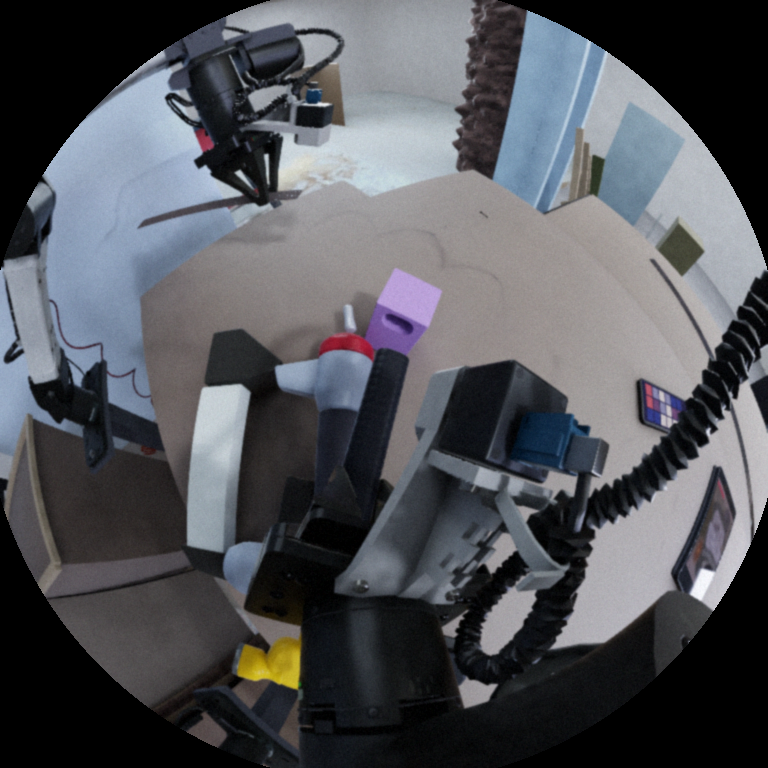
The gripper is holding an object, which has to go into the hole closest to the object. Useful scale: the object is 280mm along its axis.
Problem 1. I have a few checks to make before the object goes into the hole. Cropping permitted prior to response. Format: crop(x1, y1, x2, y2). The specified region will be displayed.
crop(290, 290, 510, 510)
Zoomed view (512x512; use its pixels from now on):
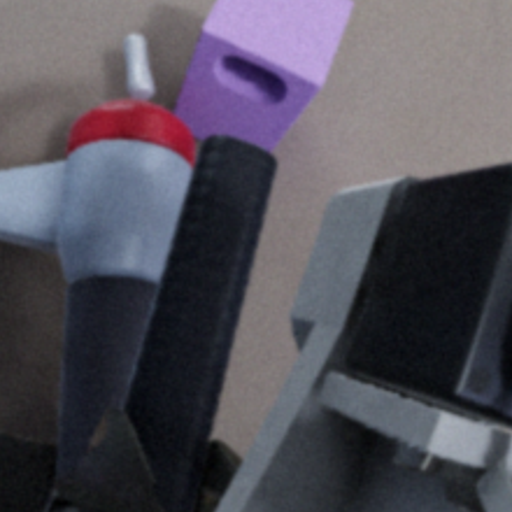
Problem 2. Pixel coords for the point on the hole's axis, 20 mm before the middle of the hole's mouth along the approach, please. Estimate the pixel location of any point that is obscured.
[232, 120]
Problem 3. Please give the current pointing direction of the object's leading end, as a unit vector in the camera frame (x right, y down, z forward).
[0.23, -0.84, 0.49]
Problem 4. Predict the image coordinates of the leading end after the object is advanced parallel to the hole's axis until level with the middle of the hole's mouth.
[271, 77]
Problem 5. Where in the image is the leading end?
[238, 154]
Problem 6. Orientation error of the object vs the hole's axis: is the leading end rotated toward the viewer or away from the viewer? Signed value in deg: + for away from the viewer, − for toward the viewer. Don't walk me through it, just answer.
11
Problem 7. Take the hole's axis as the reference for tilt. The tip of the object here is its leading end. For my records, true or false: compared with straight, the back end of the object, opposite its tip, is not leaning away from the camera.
True
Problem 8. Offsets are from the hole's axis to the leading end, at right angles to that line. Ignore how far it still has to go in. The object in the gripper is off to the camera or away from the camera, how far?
To the camera, 9 mm.
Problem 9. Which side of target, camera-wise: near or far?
Near.
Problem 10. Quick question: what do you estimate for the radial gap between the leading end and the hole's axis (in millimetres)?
12 mm
